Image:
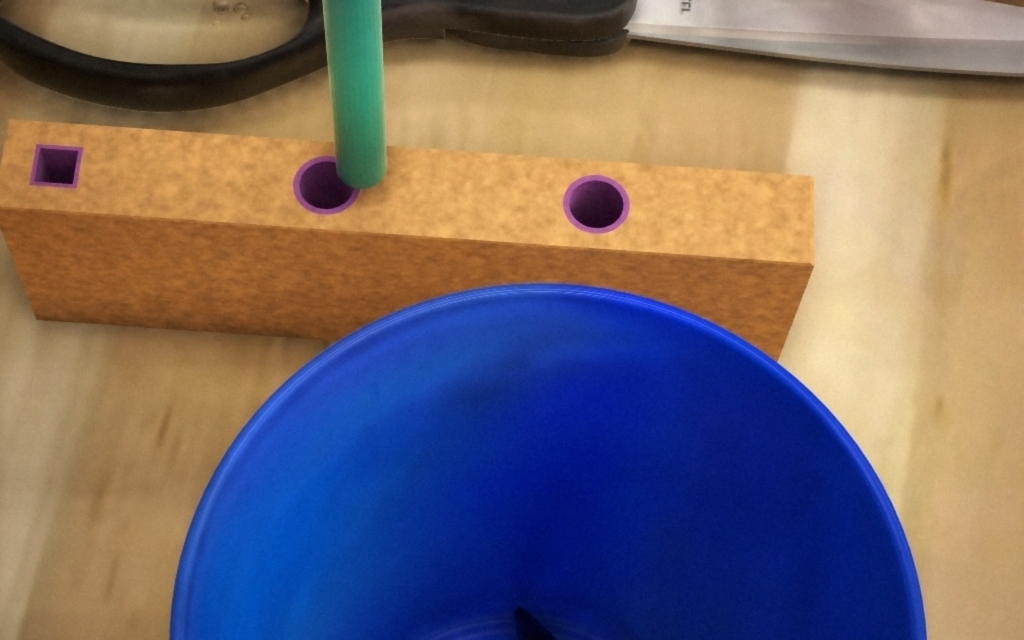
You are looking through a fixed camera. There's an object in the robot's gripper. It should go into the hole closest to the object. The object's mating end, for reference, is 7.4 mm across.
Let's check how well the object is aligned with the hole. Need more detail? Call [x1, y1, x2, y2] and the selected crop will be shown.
[250, 40, 480, 270]
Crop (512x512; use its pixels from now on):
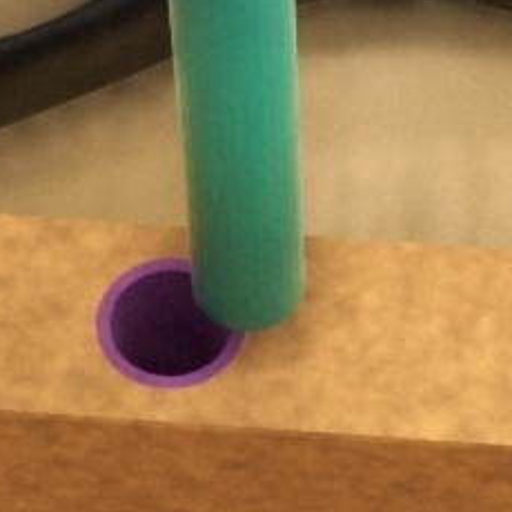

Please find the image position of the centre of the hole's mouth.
(170, 323)

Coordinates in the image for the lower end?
(249, 293)

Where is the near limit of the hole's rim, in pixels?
(174, 377)

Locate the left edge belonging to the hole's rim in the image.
(109, 327)

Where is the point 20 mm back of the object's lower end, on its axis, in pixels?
(240, 139)

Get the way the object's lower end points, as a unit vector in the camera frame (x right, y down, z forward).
[-0.04, 0.41, 0.91]

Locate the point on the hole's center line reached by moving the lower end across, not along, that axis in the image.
(169, 303)

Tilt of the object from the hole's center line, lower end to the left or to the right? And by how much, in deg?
0°

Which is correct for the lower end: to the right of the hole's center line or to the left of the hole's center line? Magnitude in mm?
5 mm right

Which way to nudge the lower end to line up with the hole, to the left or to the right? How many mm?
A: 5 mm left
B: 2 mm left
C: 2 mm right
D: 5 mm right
A

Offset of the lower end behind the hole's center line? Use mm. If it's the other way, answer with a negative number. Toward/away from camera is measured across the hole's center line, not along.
0
